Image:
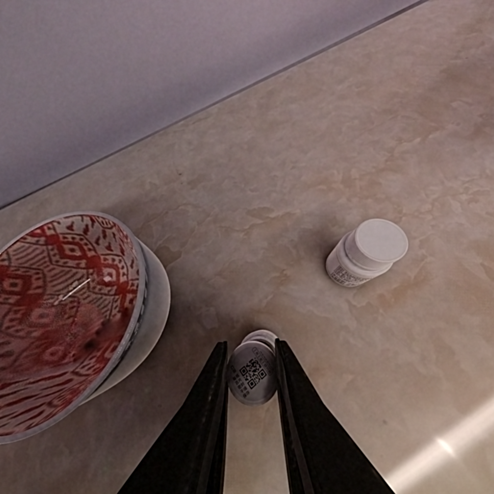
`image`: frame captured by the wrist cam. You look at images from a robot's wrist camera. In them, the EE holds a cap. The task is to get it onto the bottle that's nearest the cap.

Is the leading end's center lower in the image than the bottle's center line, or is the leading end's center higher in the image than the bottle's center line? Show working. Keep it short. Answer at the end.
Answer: Leading end at (253, 369), bottle at (258, 360)
Gap along the axis ≈ 6.9 mm
Pushed straight on, it lands at (254, 366)
Its miss has a component of 6.1 px down in the image
Scale that way ≈ 2.09 px/mm
Offset = 6.1 / 2.09 = 2.9 mm
Answer: Lower
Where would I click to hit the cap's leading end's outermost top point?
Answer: (253, 340)
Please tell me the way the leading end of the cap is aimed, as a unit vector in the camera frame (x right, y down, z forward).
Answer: [0.04, 0.44, 0.90]
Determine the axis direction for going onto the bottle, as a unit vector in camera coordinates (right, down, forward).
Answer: [0.14, 0.38, 0.91]
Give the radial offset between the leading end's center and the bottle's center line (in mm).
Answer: 3.8 mm
